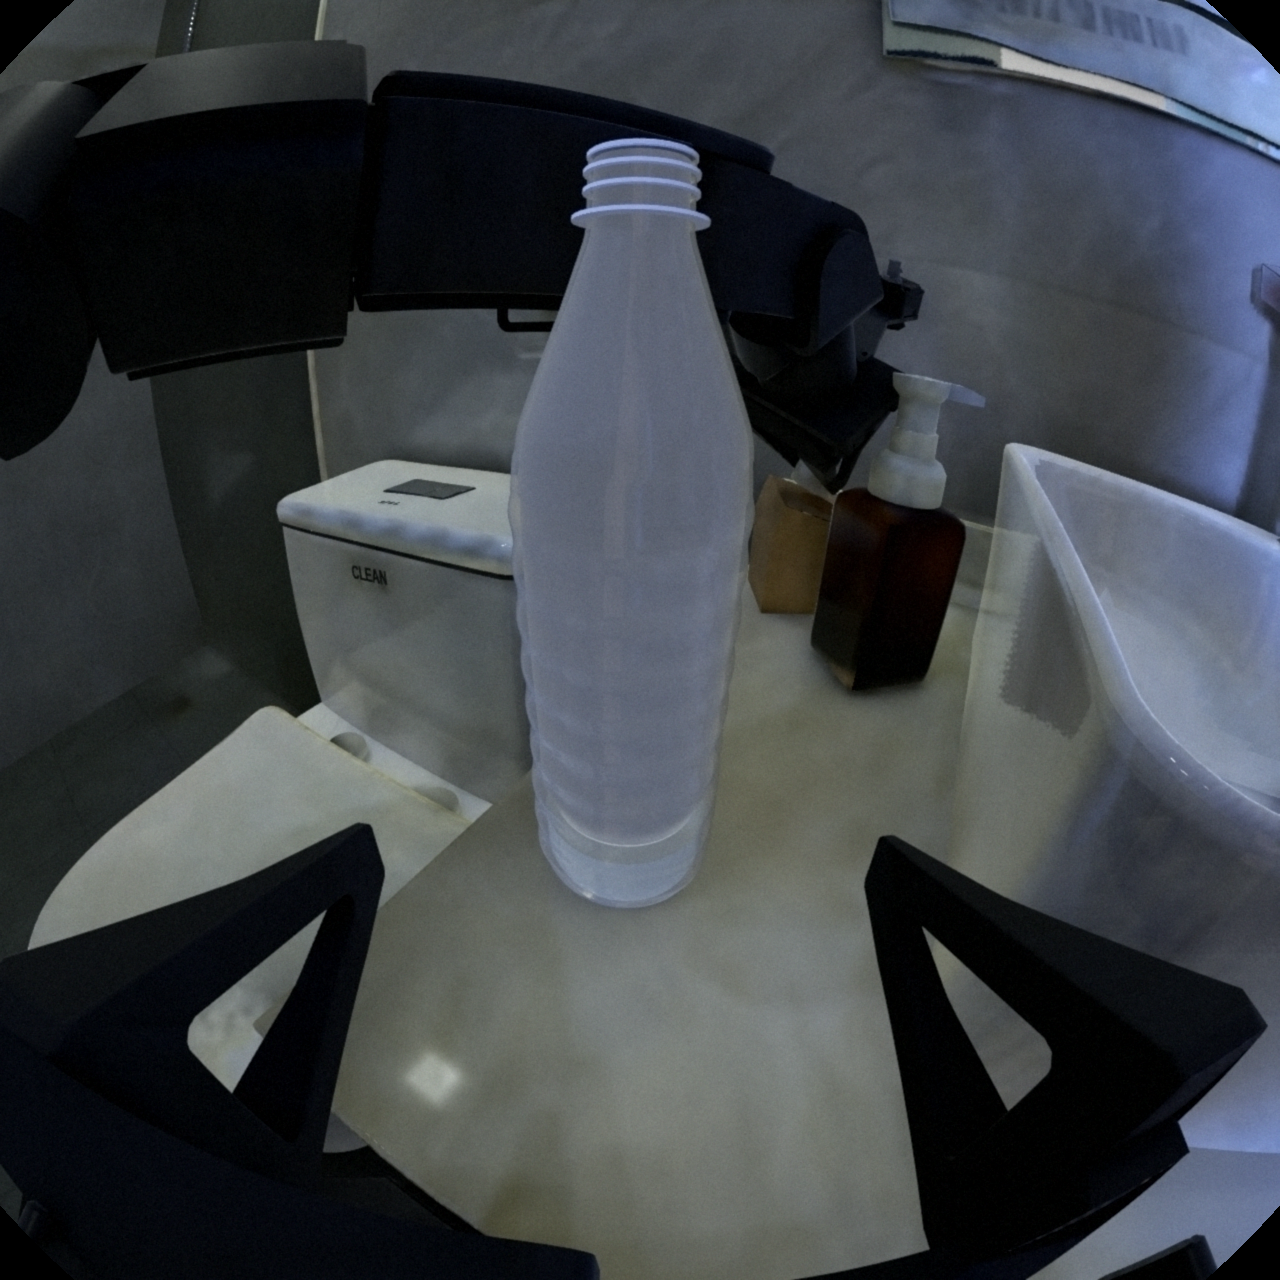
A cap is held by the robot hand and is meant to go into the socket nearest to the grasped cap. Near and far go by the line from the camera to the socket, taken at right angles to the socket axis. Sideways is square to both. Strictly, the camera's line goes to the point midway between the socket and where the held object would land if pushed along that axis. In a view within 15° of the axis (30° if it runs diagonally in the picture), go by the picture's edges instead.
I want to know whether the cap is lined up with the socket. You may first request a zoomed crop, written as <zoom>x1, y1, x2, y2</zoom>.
<zoom>750, 430, 870, 550</zoom>
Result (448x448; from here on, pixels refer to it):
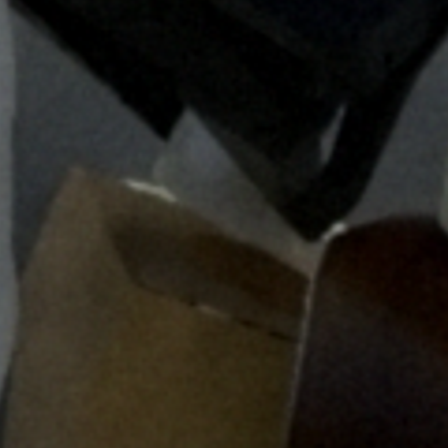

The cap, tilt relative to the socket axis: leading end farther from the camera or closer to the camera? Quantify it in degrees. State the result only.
closer, 4°

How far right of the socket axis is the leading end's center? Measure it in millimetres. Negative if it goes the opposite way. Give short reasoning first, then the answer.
Leading end at [223, 212], socket at [268, 279]
Gap along the axis ≈ 6.4 mm
Pushed straight in, it lands at [210, 241]
Its miss has a component of 69.4 px left
Scale that way ≈ 5.42 px/mm
Offset = 69.4 / 5.42 = 12.8 mm
Final answer: -12.8

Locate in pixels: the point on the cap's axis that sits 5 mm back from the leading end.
[236, 188]

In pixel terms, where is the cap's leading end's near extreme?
[216, 225]

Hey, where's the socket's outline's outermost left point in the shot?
[185, 237]
